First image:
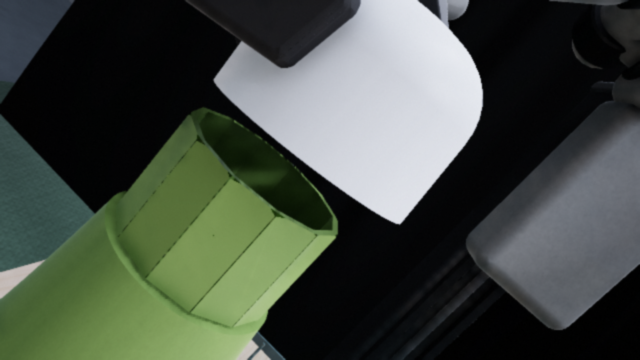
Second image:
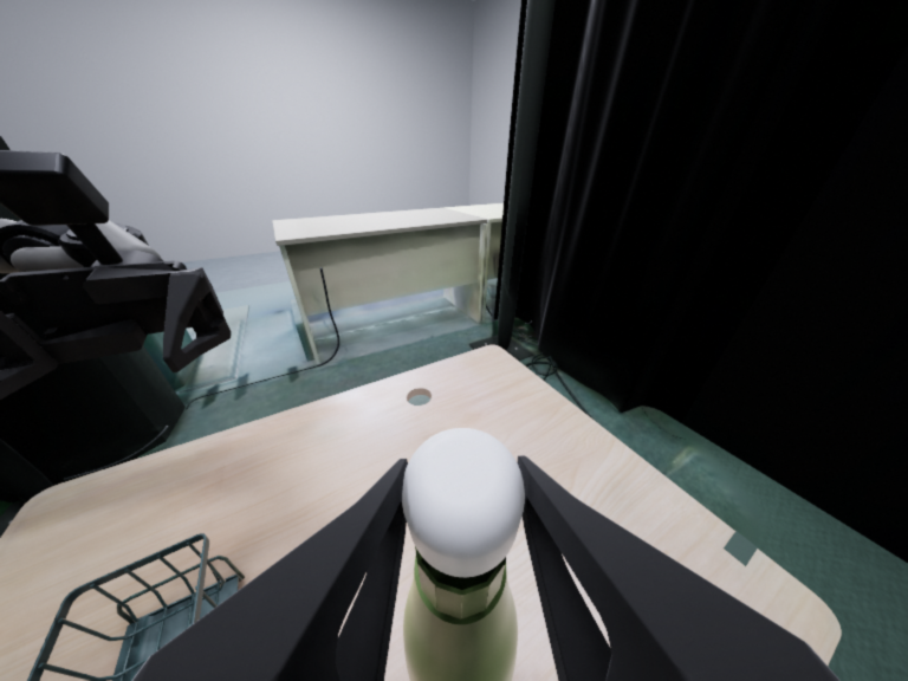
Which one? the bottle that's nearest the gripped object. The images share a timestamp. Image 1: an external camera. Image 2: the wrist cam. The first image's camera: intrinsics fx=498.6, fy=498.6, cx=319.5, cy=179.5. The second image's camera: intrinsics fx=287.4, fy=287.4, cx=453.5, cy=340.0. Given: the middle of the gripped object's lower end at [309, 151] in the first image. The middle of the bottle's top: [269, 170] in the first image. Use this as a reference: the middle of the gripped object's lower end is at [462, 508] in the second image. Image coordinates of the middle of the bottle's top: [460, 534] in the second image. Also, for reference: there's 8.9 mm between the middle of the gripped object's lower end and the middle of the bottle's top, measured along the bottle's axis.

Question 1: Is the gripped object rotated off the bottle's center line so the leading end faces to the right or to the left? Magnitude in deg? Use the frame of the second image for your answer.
0 degrees
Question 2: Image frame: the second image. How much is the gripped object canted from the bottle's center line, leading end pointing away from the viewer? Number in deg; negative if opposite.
+6
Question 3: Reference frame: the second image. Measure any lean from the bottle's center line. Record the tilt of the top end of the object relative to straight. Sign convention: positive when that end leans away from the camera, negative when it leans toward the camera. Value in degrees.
-6°
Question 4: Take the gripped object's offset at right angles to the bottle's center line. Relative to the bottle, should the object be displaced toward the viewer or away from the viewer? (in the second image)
Toward the viewer
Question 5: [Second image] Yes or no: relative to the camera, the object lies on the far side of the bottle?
Yes
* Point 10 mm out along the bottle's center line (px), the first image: [301, 132]
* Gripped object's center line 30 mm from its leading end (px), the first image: [408, 19]
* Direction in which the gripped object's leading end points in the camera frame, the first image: [-0.60, 0.79, 0.13]
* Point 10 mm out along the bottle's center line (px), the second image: [461, 521]
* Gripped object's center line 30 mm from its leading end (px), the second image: [463, 470]
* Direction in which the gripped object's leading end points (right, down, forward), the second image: [0.01, 0.79, 0.62]
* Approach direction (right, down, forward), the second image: [0.00, 0.85, 0.53]
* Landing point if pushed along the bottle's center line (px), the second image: [462, 520]
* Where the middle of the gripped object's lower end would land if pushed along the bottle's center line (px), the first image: [279, 185]
